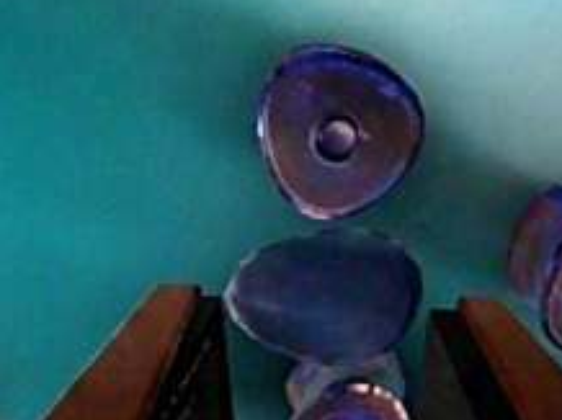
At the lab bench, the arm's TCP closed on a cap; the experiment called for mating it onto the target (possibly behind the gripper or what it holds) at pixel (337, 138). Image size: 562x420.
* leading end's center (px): (328, 298)
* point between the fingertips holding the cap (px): (323, 412)
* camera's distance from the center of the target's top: 8.9 cm
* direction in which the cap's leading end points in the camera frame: [0.00, -0.73, 0.69]
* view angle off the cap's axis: 46°
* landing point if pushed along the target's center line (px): (325, 216)
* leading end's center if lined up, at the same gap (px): (345, 192)
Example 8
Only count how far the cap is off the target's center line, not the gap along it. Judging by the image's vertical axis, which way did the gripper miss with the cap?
Down
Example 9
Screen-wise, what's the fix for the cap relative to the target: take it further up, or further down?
Take it further up on the screen.
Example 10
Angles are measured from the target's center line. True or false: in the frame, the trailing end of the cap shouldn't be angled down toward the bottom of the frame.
True
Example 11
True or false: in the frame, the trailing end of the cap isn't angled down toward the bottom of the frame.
False
